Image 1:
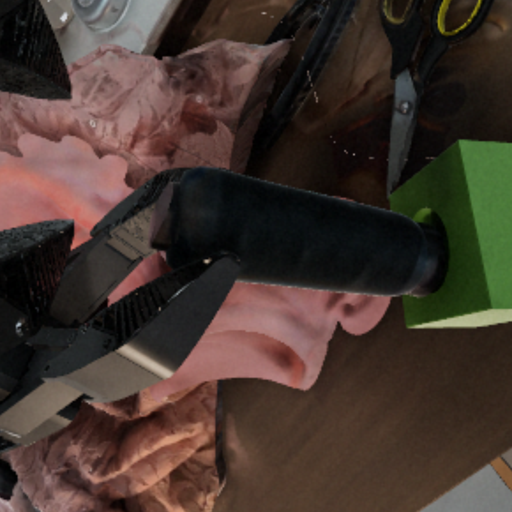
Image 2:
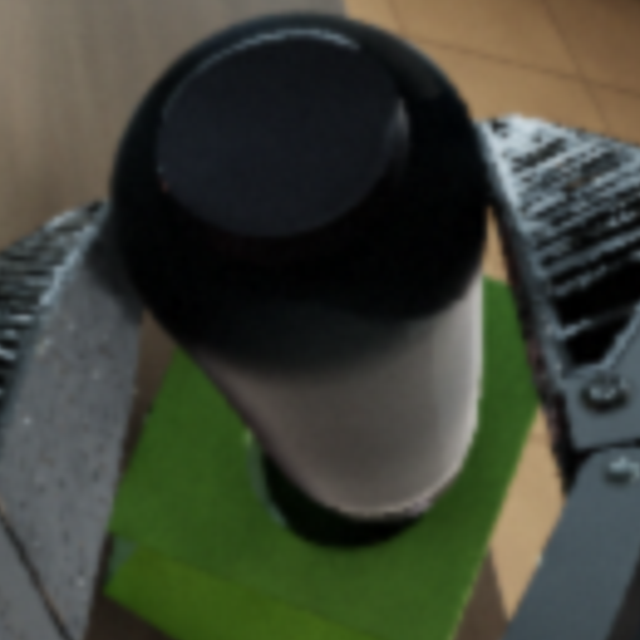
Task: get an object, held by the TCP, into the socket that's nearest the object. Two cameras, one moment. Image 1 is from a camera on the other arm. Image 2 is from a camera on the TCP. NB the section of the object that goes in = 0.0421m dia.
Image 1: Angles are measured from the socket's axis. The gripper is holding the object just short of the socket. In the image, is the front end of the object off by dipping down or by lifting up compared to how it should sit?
down
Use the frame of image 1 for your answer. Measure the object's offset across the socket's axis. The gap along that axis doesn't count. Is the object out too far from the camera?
No
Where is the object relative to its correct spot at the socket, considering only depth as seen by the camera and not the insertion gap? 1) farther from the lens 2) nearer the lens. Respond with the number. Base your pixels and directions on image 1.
2
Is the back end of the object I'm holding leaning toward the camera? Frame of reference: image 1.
Yes.
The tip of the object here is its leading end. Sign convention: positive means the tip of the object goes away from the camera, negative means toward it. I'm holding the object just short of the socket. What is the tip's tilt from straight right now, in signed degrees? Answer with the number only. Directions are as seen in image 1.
6
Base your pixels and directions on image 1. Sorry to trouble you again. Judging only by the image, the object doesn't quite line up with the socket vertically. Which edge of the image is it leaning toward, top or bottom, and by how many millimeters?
Bottom, 5 mm
